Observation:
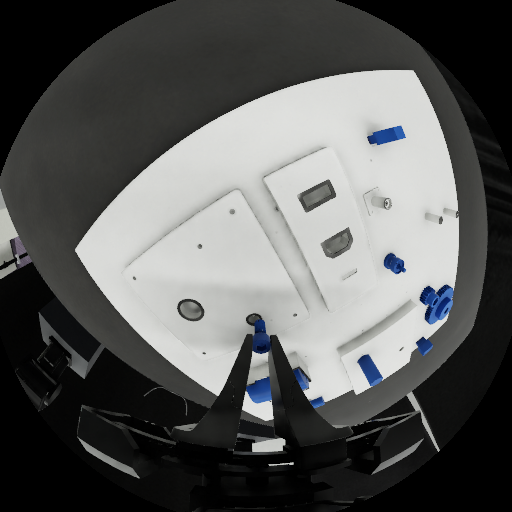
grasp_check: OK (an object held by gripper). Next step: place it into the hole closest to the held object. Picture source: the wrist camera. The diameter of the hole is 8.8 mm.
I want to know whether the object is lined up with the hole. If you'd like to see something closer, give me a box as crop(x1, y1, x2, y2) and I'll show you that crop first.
crop(220, 280, 320, 380)
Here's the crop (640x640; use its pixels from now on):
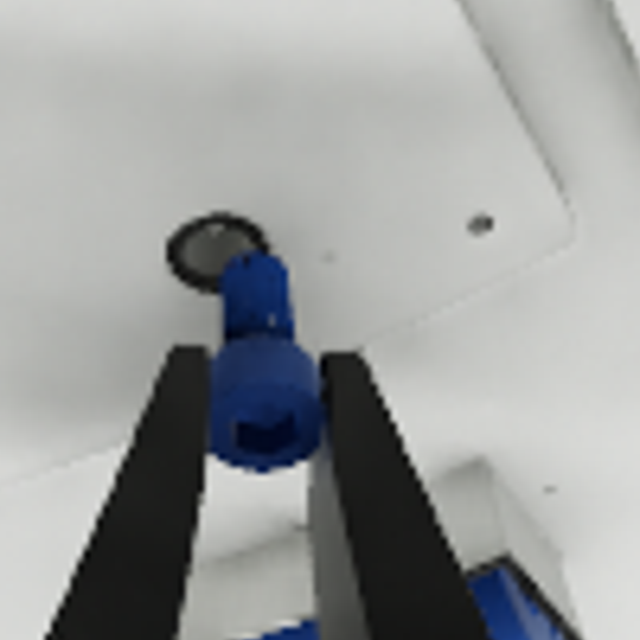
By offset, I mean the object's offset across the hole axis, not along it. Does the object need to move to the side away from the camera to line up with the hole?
No
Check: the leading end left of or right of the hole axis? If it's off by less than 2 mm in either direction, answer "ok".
Right
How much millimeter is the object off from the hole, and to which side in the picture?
4 mm to the right
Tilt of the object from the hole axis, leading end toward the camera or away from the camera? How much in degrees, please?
Away, 8°
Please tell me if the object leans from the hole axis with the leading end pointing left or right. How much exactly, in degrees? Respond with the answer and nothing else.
Right, 1°
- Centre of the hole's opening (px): [218, 255]
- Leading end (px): [254, 276]
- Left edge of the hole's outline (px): [181, 258]
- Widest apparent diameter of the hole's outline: 73 px
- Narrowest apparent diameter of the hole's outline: 54 px
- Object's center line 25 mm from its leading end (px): [264, 407]
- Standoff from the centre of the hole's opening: 1 mm
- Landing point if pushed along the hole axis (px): [253, 271]
